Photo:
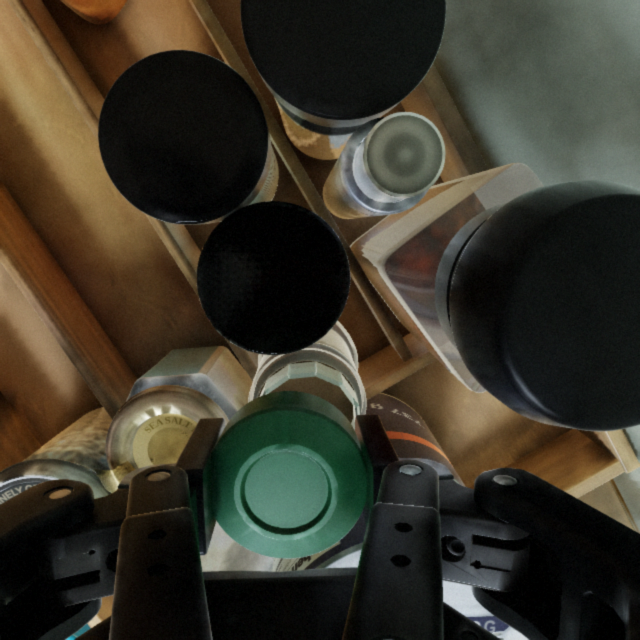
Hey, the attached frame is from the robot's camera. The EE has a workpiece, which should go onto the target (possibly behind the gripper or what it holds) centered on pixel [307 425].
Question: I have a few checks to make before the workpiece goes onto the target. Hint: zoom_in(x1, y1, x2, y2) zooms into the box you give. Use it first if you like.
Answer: zoom_in(190, 280, 470, 560)
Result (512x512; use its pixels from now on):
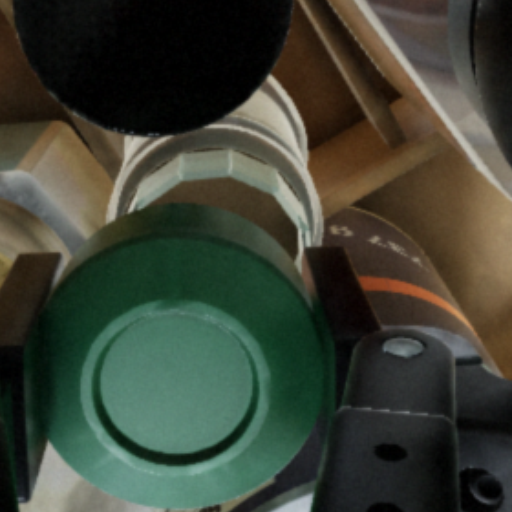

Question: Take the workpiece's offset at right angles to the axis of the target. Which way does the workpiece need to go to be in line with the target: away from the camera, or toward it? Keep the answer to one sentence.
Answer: It needs to go toward the camera.

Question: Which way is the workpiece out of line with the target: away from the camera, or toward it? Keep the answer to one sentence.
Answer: It is out of line away from the camera.

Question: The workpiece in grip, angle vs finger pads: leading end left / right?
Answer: Right

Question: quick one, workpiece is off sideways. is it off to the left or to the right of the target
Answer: to the left

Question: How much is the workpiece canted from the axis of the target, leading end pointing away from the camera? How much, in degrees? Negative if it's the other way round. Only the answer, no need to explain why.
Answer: 0
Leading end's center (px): (181, 328)
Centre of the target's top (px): (214, 265)
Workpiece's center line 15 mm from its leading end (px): (177, 376)
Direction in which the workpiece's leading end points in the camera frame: [-0.02, -0.18, 0.98]

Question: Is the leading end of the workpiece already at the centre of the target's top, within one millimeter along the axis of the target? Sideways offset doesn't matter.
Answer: No
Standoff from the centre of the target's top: 21 mm
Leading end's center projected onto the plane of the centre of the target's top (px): (184, 276)
